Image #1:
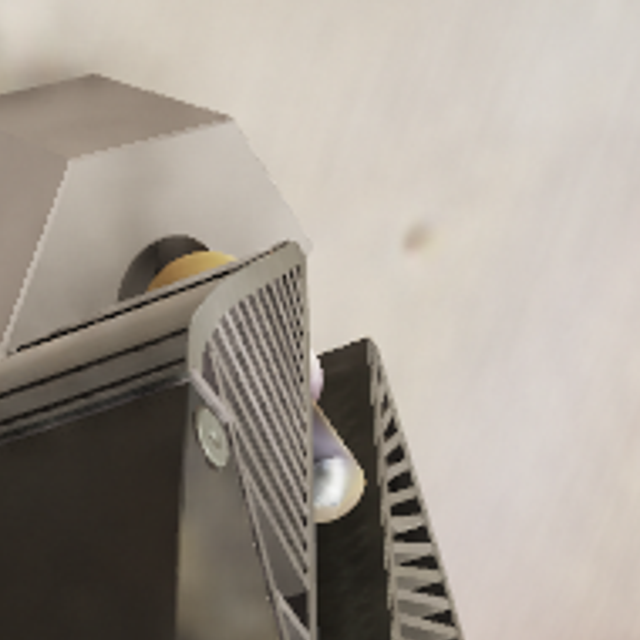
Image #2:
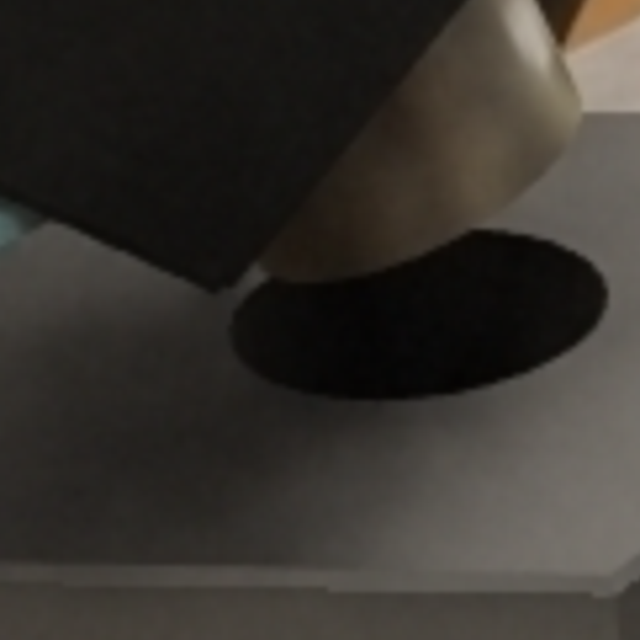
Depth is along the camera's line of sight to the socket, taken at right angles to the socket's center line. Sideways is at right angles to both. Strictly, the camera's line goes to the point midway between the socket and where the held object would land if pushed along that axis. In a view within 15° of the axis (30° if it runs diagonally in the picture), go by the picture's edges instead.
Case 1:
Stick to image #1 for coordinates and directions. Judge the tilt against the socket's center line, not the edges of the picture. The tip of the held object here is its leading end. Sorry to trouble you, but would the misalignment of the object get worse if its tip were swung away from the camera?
Yes
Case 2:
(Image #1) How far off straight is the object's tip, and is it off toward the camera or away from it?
10°, away from the camera
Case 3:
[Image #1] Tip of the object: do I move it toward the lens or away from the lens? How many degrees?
Toward the lens, 10°
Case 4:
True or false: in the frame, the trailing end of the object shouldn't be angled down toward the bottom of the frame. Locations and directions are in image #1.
True
